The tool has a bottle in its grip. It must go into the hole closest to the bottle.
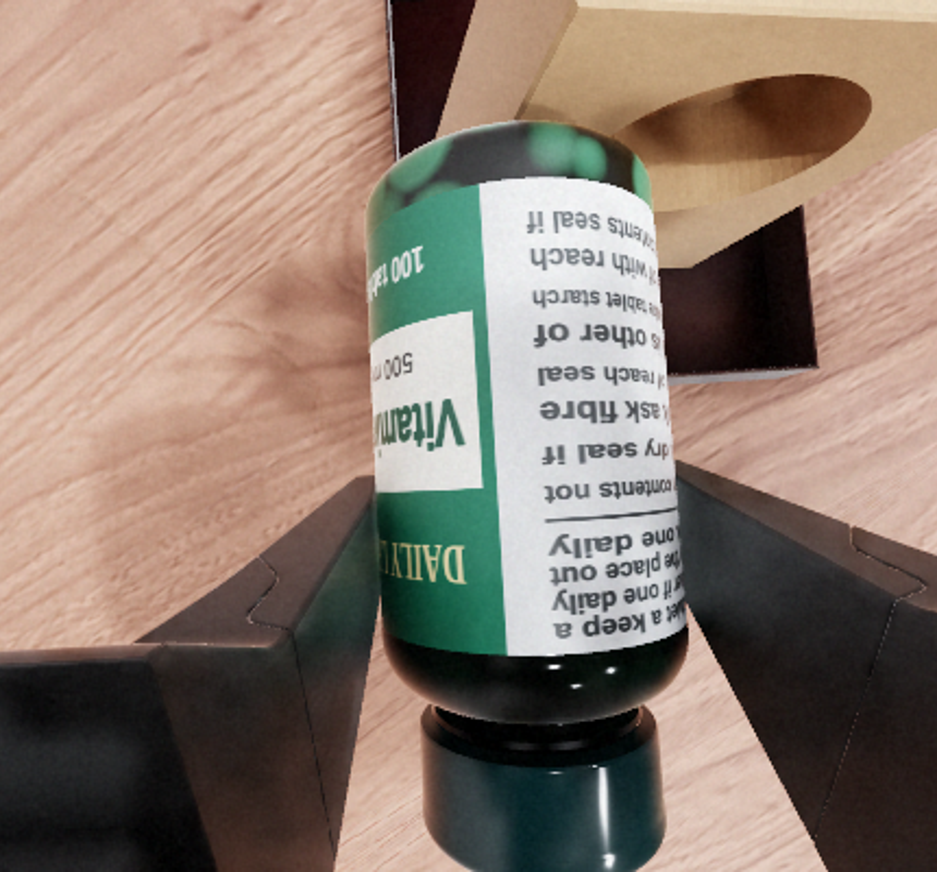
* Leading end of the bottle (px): (501, 189)
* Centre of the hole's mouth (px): (710, 157)
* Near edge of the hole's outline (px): (730, 84)
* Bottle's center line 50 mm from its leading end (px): (519, 470)
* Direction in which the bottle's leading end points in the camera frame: [-0.05, -1.00, 0.08]
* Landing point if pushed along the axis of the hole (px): (498, 149)
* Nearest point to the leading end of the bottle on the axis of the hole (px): (714, 195)
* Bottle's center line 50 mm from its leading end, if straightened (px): (522, 470)
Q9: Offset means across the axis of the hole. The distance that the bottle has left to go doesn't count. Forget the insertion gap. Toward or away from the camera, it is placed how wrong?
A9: Too much toward the camera
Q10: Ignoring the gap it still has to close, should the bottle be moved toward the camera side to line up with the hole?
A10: No
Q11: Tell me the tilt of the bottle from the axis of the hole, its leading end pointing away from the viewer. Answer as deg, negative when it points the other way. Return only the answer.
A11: +2.5
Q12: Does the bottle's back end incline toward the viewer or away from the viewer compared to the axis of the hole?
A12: Toward
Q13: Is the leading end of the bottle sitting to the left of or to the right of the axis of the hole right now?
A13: Left
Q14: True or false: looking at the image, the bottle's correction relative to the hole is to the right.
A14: True
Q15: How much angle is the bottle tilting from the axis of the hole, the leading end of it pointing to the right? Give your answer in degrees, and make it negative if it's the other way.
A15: +0.3
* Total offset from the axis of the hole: 43.2 mm
